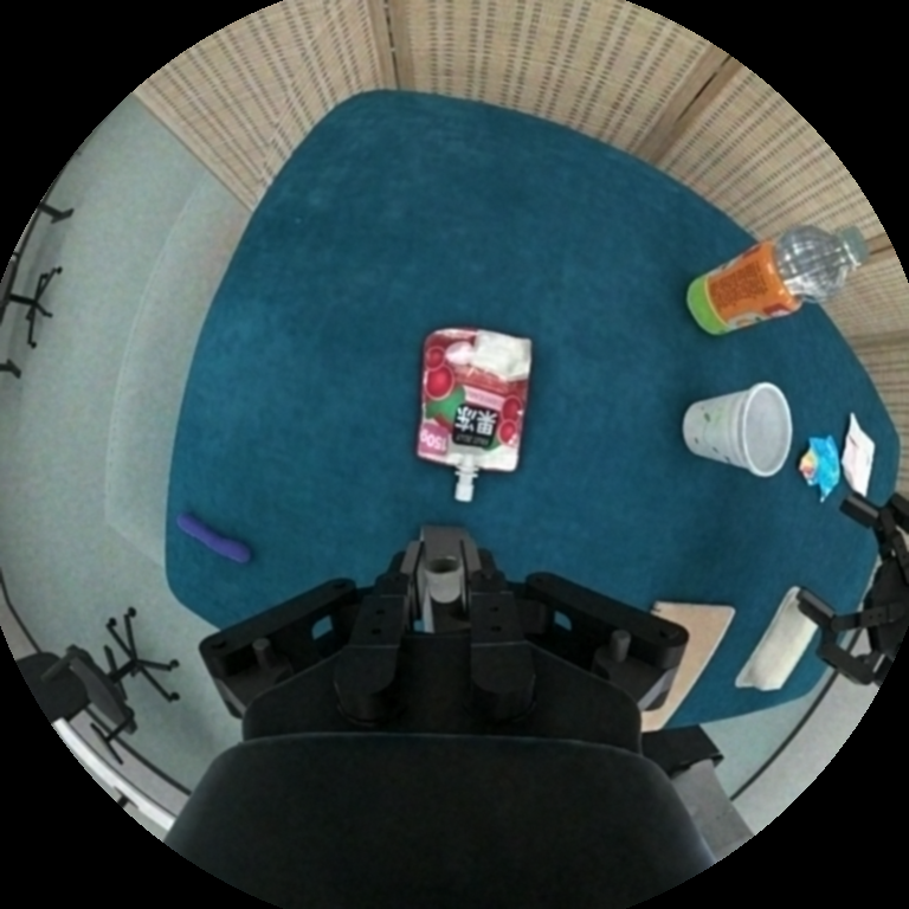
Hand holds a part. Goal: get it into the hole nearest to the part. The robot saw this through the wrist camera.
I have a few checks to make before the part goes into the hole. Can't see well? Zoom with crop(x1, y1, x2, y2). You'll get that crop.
crop(360, 510, 530, 680)
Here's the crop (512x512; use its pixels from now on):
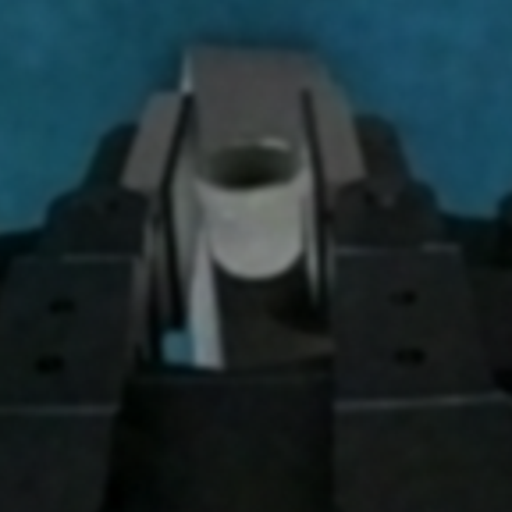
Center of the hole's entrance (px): [325, 301]
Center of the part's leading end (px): [257, 255]
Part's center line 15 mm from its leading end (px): [251, 175]
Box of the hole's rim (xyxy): [260, 268, 391, 337]
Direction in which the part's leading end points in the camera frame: [0.06, 0.98, 0.17]
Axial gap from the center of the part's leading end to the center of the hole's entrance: 4.7 mm
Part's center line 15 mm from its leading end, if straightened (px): [266, 171]
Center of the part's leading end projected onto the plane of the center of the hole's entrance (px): [255, 280]
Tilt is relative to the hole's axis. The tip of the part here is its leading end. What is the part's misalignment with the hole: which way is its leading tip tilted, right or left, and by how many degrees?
Right, 8 degrees
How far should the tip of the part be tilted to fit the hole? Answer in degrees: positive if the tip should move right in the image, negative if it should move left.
-8°
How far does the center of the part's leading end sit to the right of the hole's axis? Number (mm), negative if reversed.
-11.4
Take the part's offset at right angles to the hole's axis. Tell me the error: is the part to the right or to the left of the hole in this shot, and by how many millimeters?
To the left, 11.4 millimeters
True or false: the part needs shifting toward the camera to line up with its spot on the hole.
True
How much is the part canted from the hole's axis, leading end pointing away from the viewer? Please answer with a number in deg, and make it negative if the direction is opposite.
6
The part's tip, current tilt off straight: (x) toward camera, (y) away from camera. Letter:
y
